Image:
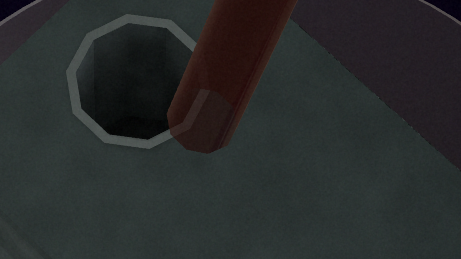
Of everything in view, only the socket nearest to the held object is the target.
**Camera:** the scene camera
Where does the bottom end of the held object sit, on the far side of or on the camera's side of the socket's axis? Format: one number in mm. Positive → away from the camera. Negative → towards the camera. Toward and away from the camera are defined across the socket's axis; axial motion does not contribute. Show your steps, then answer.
Bottom at (201,120), socket at (137,80)
Gap along the axis ≈ 1.8 mm
Pushed straight in, it lands at (201,128)
Its miss has a component of 44.8 px towards the camera
Scale that way ≈ 11.96 px/mm
Offset = 44.8 / 11.96 = 3.7 mm
Final answer: -3.7

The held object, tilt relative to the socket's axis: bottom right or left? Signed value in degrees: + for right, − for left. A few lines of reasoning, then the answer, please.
Bottom at (201,120)
20 mm back along its center line: (248,18)
If it were straight, that would be at (207,29)
The difference has a component of 40.1 px right
At about 13.77 px/mm, that's 40.1 / 13.77 = 2.9 mm
Its back end leans asin(2.9 / 20) = 8° that way, so its bottom points left
Final answer: -8

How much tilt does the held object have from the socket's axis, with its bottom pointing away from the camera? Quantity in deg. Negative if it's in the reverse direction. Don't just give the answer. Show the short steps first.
If it were straight, the held object would be seen about 20° from end-on
It's seen about 24° from end-on
Its back end leans 24 - 20 = 4° away from the camera, so its bottom points towards the camera
Final answer: -4
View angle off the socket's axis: 20 degrees
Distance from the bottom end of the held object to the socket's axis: 6.3 mm
